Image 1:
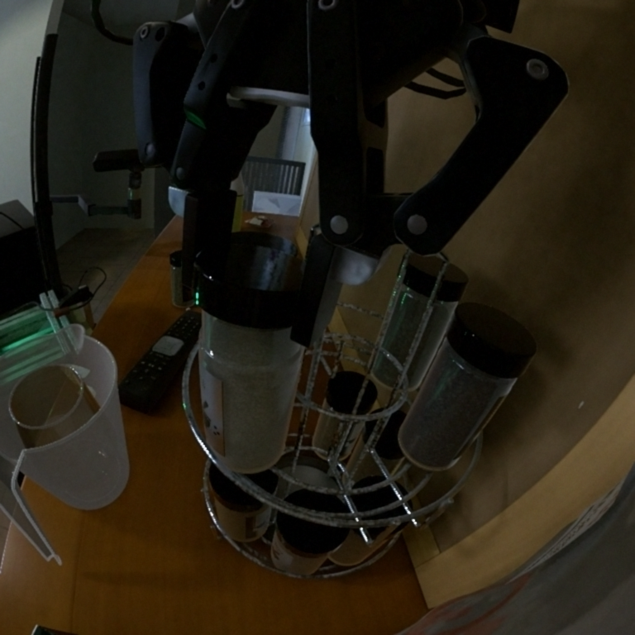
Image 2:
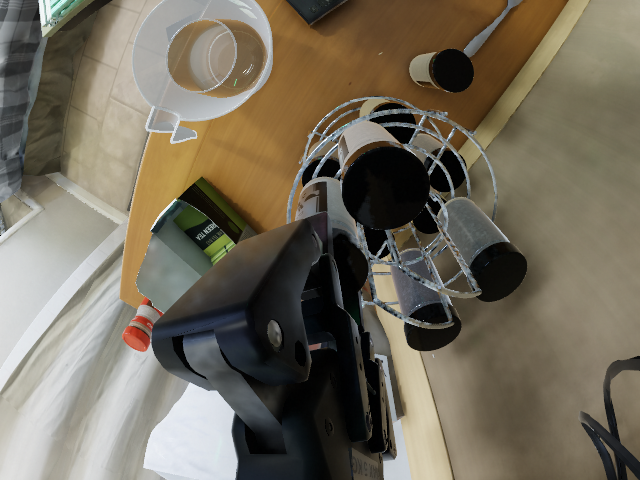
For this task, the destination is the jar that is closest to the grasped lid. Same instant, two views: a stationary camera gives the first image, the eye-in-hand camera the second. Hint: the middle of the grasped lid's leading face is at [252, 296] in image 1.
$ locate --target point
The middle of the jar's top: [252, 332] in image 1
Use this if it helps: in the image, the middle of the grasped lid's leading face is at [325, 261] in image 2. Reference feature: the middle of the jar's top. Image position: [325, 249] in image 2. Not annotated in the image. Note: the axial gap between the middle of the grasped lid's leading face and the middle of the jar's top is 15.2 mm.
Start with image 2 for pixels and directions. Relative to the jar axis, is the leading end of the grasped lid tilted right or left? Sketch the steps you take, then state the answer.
Leading end at [325, 261]
10 mm back along its center line: [326, 272]
If it were straight, that would be at [325, 273]
The difference has a component of 1.8 px right
At about 1.87 px/mm, that's 1.8 / 1.87 = 1.0 mm
Its back end leans asin(1.0 / 10) = 6° that way, so its leading end points left
Final answer: Left

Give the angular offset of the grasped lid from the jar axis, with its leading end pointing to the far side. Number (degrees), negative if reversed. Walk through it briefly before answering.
If it were straight, the grasped lid would be seen about 37° from end-on
It's seen about 37° from end-on
Its back end leans 37 - 37 = 0°
Final answer: 0

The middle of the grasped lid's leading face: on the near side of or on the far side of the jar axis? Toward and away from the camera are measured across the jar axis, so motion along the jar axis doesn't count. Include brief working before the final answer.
Image 2: leading end at [325, 261], jar at [325, 249]
Image 1: leading end at [252, 296], jar at [252, 332]
Let g be the gap along the axis, d the offset away from image 2's camera, and s the offset to the right in image 2
s ≈ 0.1 mm
In image 2 it looks 6.8 mm out along the axis: 0.57 g + 0.82 d = 6.8
In image 1 it looks 13.4 mm out along the axis: 0.81 g - 0.47 d + 0.35 s = 13.4
Solving: g = 15.2 mm, d = -2.3 mm
Final answer: Near side
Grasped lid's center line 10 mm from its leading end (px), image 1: [257, 271]
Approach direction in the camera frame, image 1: [-0.18, 0.84, 0.52]
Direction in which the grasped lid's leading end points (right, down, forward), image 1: [-0.24, 0.86, 0.45]
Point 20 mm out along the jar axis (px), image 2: [324, 270]
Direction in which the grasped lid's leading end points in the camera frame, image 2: [-0.08, -0.54, 0.84]
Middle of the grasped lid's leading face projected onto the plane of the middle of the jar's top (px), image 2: [325, 246]
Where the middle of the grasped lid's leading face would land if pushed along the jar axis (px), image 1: [249, 329]

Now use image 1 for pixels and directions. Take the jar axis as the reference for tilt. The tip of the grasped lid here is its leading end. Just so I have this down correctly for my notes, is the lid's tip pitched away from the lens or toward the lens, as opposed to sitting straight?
Toward

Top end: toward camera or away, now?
away
